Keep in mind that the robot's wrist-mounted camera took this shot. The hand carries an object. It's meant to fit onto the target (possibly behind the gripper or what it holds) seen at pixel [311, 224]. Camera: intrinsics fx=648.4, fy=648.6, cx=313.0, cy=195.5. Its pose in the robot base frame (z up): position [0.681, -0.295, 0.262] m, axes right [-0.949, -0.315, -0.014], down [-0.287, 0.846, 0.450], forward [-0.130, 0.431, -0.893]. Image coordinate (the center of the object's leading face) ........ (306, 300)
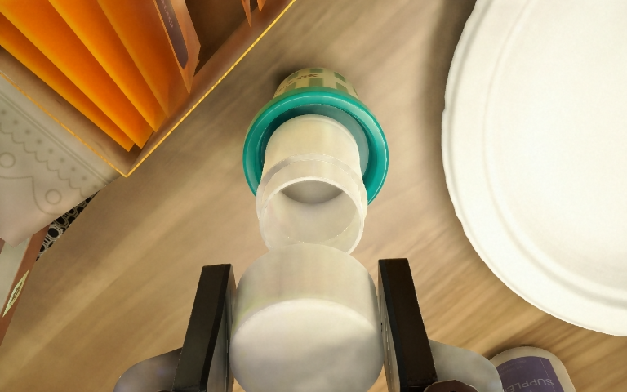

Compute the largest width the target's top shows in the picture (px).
106

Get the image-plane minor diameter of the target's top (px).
92

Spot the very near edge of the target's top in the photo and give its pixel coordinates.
(312, 176)

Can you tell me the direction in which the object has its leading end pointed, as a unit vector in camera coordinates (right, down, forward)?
[-0.01, -0.51, 0.86]

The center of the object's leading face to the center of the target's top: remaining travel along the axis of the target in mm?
35.7 mm

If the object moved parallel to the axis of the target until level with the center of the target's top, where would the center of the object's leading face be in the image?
(309, 225)

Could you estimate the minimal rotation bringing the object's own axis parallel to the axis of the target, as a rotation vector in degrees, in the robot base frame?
[3, 3, 0]

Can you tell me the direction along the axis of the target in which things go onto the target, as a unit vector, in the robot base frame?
[0.00, 0.00, -1.00]

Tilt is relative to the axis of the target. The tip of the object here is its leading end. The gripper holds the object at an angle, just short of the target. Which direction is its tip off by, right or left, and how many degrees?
Left, 2 degrees

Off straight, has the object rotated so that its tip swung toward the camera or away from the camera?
Toward the camera

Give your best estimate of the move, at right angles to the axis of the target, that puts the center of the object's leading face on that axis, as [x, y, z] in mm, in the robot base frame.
[-0.5, -0.2, 0.0]
